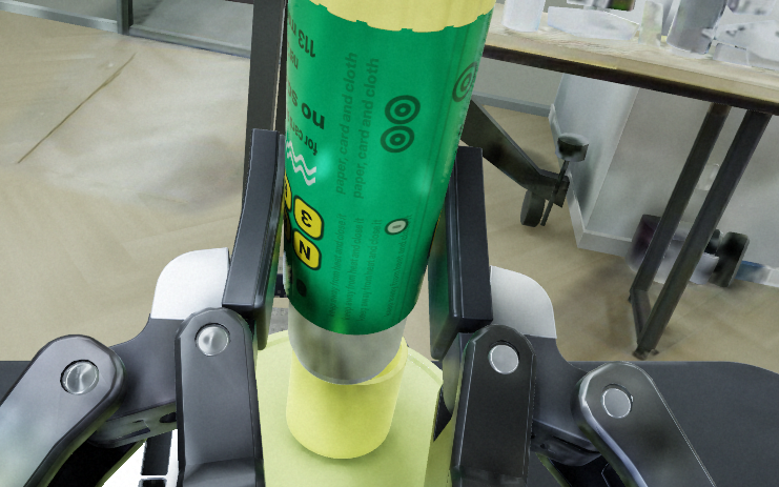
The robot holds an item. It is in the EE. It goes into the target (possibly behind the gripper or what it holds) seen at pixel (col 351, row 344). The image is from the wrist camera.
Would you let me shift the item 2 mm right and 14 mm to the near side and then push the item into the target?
No. That move goes the wrong way. Swing the item's back end 15° to the far side, pivoting on its lower end. Shift the item 2 mm right and 14 mm to the far side. Then push it straight in.
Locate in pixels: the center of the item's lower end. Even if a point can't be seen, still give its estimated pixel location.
(343, 341)
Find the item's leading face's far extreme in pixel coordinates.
(350, 300)
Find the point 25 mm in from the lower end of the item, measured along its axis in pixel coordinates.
(352, 276)
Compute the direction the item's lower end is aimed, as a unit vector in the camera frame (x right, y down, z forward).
[-0.12, 0.65, 0.75]
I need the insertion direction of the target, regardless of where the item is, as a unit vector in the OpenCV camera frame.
[-0.16, 0.82, 0.55]
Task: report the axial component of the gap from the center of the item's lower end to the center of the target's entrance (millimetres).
12 mm
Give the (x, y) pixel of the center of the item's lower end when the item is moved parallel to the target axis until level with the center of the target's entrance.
(337, 378)
